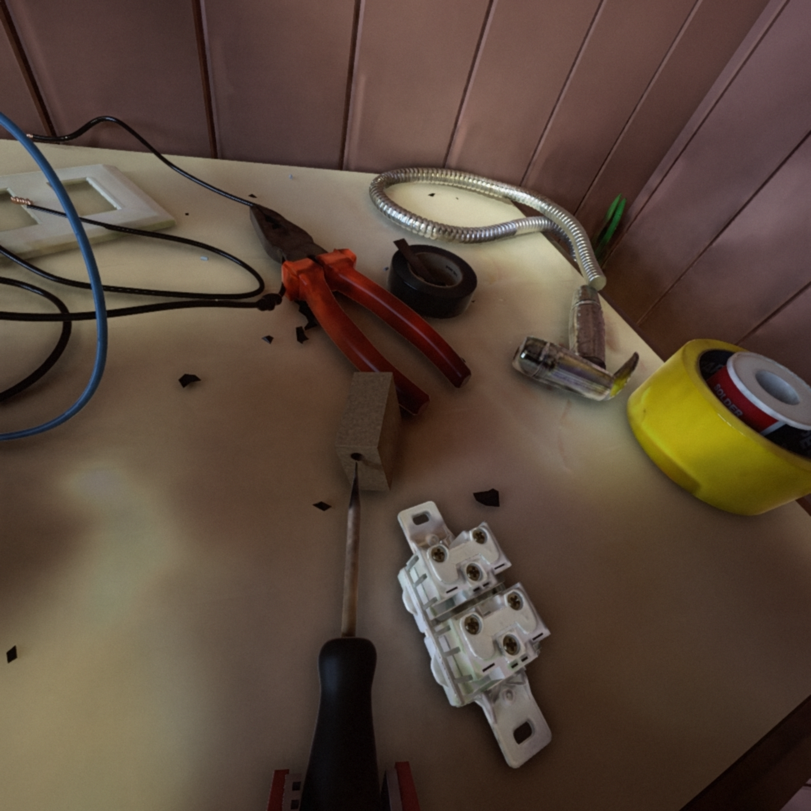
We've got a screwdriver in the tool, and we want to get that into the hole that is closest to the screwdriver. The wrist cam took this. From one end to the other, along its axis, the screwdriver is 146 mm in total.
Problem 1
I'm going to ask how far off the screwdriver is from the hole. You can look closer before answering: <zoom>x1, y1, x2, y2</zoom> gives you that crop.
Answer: <zoom>310, 450, 410, 550</zoom>
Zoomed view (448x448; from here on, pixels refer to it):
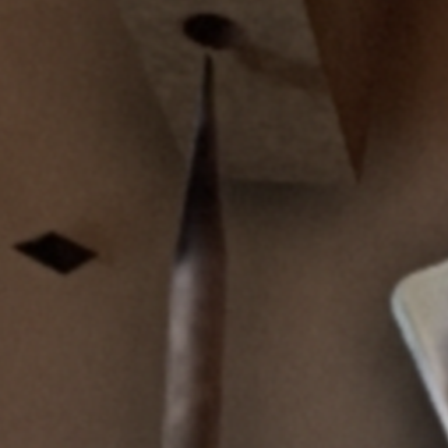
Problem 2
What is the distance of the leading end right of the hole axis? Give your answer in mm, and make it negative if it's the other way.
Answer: 0.2
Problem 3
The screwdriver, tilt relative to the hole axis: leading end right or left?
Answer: left
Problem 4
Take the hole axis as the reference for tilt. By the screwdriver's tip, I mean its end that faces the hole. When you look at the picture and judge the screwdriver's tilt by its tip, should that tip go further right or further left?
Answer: The tip should go further right.
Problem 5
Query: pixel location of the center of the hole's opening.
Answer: (214, 31)
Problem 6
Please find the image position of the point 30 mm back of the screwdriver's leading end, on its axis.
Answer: (194, 385)
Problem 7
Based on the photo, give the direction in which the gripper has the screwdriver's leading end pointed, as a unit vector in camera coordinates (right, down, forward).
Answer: [-0.03, -0.79, 0.61]
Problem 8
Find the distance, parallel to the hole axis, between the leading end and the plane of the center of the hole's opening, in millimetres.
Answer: 2.3 mm
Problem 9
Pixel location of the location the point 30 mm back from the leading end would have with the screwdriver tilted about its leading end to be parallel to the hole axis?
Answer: (137, 377)
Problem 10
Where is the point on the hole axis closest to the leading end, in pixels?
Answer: (209, 52)
